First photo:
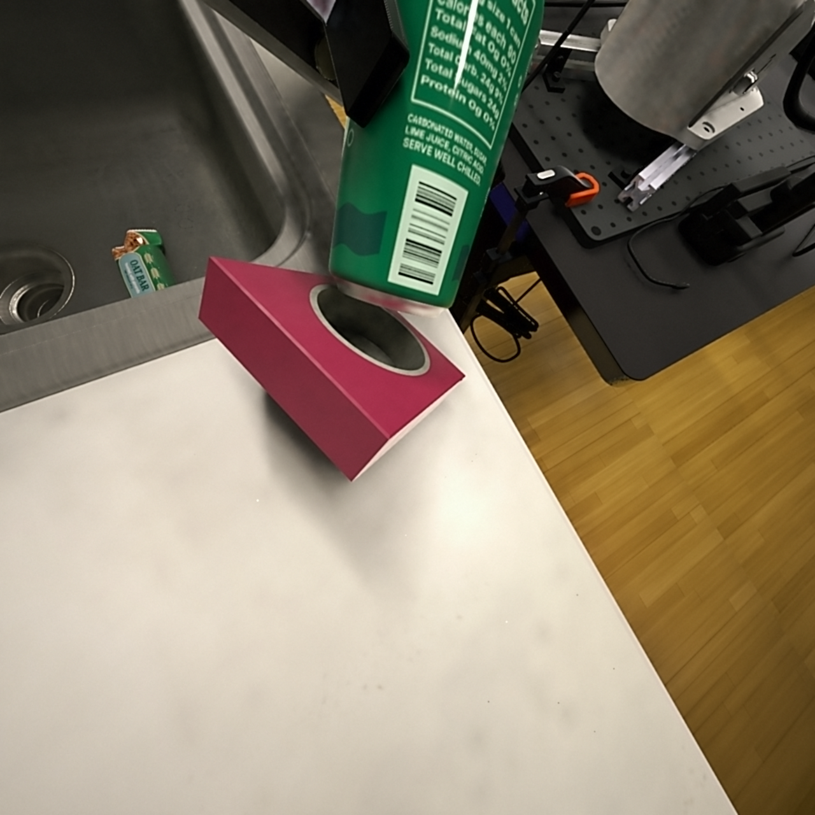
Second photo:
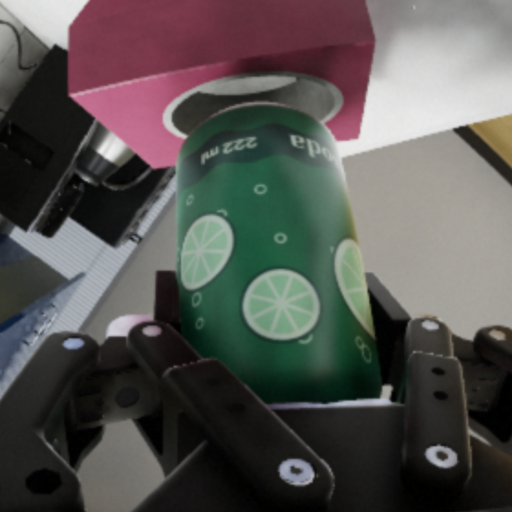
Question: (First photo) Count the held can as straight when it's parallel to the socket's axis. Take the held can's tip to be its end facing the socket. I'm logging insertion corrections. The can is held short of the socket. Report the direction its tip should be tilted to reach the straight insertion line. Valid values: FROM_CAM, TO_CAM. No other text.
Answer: FROM_CAM
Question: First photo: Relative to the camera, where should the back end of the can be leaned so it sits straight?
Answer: Toward the camera
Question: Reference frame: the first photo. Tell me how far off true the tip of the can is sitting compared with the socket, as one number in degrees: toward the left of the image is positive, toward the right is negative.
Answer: -20°
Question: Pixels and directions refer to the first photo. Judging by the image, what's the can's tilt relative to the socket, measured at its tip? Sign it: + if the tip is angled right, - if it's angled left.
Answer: 20°
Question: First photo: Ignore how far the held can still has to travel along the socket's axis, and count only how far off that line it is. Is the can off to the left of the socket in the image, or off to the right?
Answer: It's off to the left.
